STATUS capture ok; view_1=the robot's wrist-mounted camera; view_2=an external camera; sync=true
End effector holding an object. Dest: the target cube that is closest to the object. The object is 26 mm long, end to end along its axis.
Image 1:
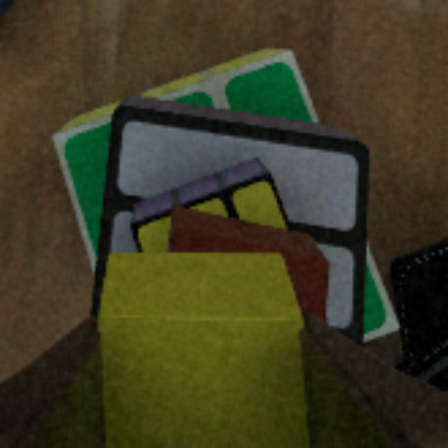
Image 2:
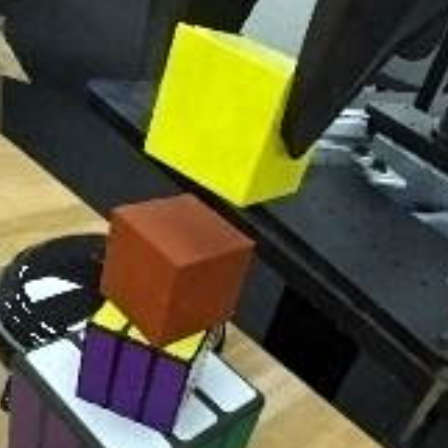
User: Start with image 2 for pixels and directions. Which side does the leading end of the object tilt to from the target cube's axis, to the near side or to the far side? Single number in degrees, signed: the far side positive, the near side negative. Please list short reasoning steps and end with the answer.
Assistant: Leading end at (223, 173)
20 mm back along its center line: (254, 81)
If it were straight, that would be at (248, 81)
The difference has a component of 2.7 px to the far side
At about 1.33 px/mm, that's 2.7 / 1.33 = 2.0 mm
Its tail end leans asin(2.0 / 20) = 6° that way, so its leading end points to the near side
Answer: -6

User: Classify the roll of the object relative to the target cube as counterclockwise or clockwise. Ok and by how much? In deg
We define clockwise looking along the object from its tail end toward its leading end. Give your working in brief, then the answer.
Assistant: Across its leading end, its midline runs from (178, 148) to (270, 200)
Matched to the target cube, that would run from (185, 148) to (264, 201)
So it's rolled about 11° counterclockwise
Answer: 11° counterclockwise

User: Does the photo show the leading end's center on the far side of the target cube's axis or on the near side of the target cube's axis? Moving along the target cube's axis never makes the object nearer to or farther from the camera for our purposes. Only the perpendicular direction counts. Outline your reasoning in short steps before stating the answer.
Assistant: Image 2: leading end at (223, 173), target cube at (185, 225)
Image 1: leading end at (199, 348), target cube at (242, 332)
Let g be the gap along the axis, d the offset away from image 2's camera, and s the offset to the right in image 2
s ≈ 5.2 mm
In image 2 it looks 12.9 mm out along the axis: 0.87 g + 0.49 d - 0.01 s = 12.9
In image 1 it looks 0.6 mm out along the axis: 0.22 g + 0.93 d + 0.3 s = 0.6
Solving: g = 17.8 mm, d = -5.3 mm
Answer: Near side

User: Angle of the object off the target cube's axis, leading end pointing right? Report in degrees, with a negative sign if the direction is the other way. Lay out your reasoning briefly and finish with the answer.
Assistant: Leading end at (223, 173)
20 mm back along its center line: (254, 81)
If it were straight, that would be at (248, 81)
The difference has a component of 6.6 px right
At about 5.02 px/mm, that's 6.6 / 5.02 = 1.3 mm
Its tail end leans asin(1.3 / 20) = 4° that way, so its leading end points left
Answer: -4

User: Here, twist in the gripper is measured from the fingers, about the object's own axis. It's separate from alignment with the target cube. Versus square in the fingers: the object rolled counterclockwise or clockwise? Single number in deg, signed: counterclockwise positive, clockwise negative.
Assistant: -1
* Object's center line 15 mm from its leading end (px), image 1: (202, 395)
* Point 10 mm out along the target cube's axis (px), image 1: (246, 349)
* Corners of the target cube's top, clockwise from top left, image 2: (110, 206), (191, 192), (257, 243), (178, 266)
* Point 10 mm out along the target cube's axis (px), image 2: (194, 188)
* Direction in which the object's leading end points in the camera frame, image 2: [-0.34, 0.81, 0.47]
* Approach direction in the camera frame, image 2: [-0.27, 0.78, 0.57]
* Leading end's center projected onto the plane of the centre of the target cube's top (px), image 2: (204, 242)
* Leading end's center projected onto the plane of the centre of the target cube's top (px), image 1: (196, 317)

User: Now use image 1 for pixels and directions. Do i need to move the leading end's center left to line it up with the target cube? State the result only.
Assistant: No

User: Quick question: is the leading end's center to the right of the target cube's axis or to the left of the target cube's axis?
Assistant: Left
